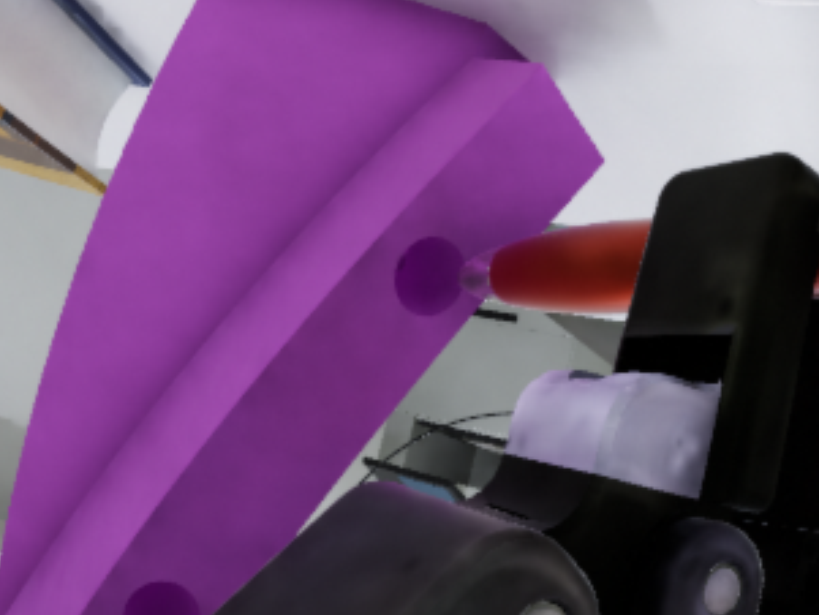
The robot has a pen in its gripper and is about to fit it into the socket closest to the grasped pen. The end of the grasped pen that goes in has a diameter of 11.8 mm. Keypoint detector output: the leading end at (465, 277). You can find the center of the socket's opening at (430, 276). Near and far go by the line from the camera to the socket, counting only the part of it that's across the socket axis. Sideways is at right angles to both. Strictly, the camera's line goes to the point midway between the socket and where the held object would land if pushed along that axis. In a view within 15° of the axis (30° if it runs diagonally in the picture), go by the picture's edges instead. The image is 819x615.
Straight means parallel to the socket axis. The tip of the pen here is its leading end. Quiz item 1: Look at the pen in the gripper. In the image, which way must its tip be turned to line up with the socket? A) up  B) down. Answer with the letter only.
A
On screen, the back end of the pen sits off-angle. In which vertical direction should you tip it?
Down
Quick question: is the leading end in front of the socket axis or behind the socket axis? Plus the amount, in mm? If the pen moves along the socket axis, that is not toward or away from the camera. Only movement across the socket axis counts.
behind, 6 mm
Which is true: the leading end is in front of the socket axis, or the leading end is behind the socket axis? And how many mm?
behind, 6 mm
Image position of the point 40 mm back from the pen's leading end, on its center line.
(614, 268)
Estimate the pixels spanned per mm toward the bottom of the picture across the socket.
5.8
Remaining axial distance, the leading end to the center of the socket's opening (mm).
2 mm
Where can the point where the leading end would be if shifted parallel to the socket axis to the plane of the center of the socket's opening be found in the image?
(460, 275)
